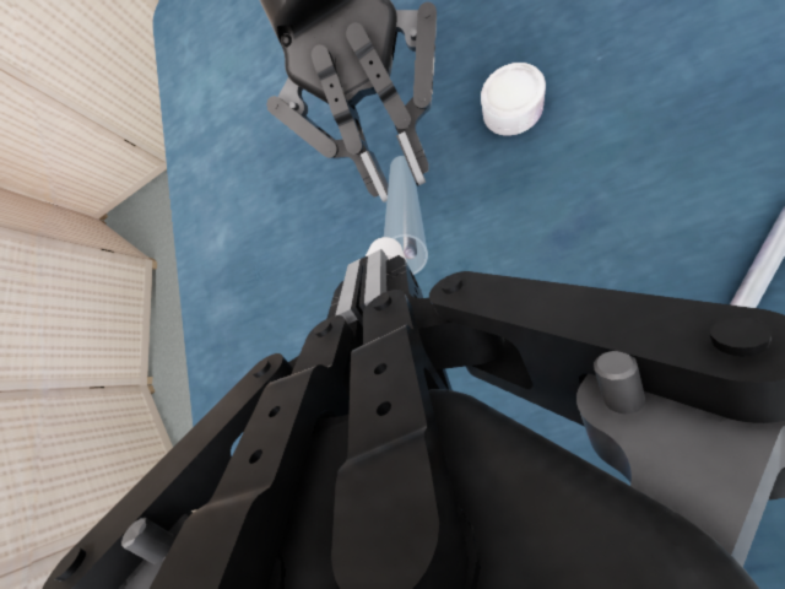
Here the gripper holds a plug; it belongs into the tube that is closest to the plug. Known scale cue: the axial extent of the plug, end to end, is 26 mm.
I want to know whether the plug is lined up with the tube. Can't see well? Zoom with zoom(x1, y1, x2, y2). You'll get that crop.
zoom(320, 160, 470, 310)
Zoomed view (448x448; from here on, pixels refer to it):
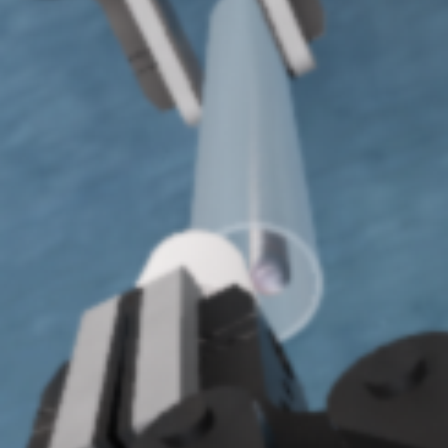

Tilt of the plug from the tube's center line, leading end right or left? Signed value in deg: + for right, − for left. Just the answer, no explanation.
0

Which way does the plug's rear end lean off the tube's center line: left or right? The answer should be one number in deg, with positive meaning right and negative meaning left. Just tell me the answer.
0

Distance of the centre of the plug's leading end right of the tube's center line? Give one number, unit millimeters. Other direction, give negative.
-9

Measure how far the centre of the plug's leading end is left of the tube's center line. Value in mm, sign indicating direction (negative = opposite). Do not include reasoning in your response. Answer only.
9

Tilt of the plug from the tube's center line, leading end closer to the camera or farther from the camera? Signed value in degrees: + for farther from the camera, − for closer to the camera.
1

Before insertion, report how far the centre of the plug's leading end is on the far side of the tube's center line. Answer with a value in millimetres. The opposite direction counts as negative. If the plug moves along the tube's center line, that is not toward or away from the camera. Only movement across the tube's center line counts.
-2

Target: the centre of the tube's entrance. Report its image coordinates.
(253, 287)

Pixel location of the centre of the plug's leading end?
(197, 277)

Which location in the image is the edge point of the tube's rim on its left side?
(192, 287)

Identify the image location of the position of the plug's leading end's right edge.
(248, 277)

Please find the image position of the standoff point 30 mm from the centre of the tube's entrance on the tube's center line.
(257, 384)

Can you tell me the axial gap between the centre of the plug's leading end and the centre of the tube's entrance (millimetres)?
2

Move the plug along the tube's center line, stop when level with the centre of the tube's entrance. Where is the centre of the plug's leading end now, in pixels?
(197, 272)

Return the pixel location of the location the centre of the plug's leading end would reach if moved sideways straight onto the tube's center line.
(253, 292)

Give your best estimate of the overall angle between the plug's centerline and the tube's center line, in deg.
1
